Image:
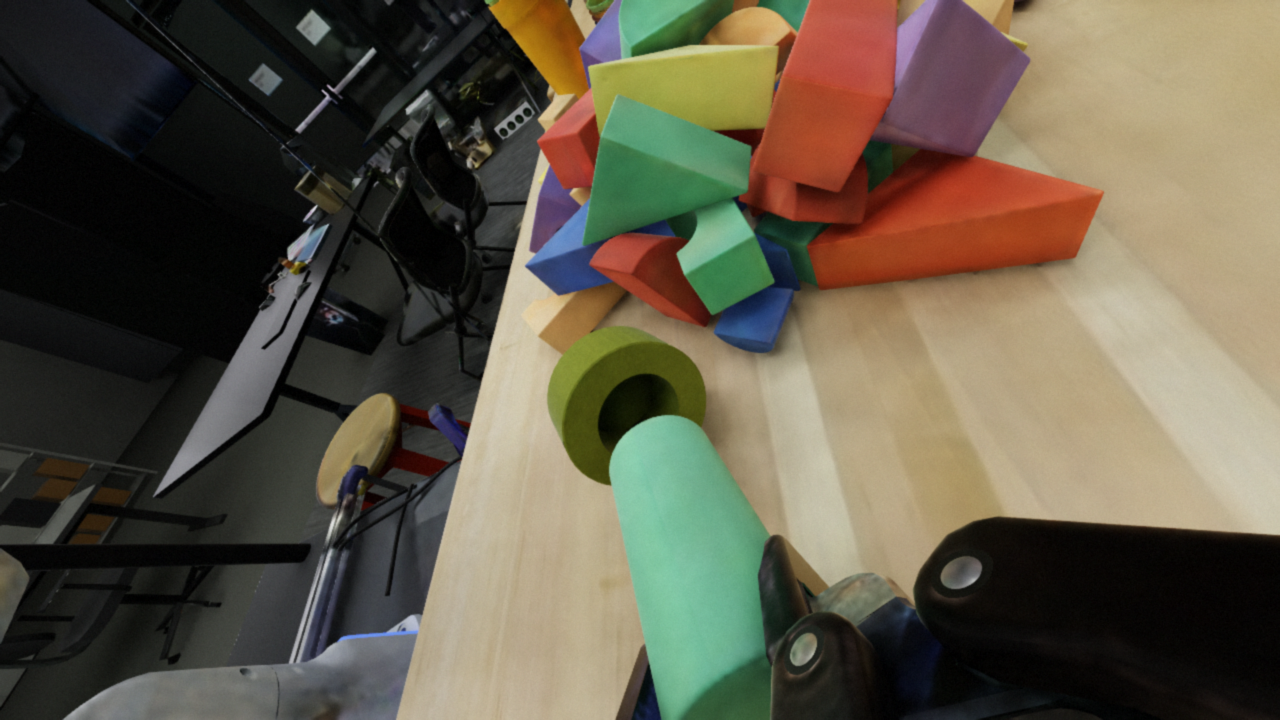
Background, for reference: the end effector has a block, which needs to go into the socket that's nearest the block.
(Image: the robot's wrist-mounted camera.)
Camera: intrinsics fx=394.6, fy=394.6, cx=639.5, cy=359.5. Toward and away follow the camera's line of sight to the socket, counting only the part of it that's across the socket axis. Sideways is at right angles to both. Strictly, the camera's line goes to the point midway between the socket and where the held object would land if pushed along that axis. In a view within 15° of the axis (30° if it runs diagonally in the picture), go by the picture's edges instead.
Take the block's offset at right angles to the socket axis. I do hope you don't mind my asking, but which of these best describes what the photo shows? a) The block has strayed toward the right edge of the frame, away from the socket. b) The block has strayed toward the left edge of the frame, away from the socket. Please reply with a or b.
b

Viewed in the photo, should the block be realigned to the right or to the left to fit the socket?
Right

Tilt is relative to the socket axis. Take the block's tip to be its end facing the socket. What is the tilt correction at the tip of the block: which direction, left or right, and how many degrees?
Left, 12.2°

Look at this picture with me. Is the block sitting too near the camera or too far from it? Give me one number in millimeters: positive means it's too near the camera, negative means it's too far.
+6.6 mm
